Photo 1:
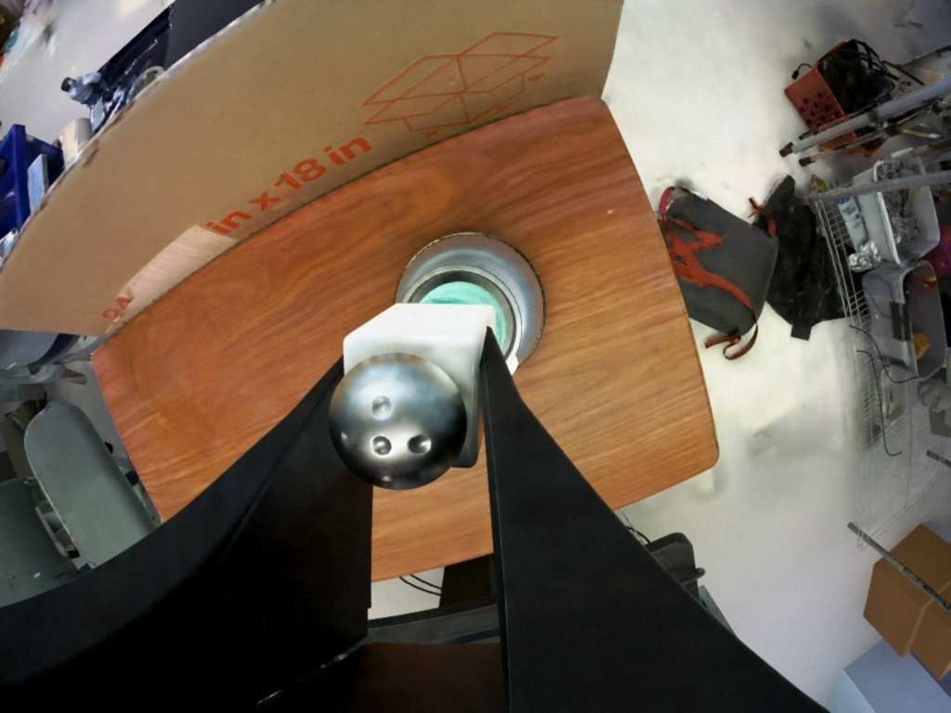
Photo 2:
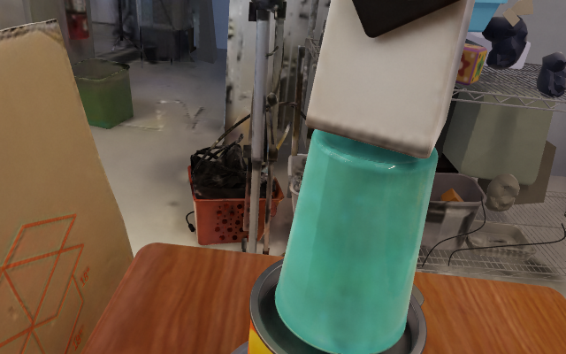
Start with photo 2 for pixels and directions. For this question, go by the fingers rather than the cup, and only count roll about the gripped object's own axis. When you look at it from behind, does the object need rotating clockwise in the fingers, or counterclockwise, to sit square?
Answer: counterclockwise

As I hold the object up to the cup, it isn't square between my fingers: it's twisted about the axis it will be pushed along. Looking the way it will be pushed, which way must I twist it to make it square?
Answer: Counterclockwise
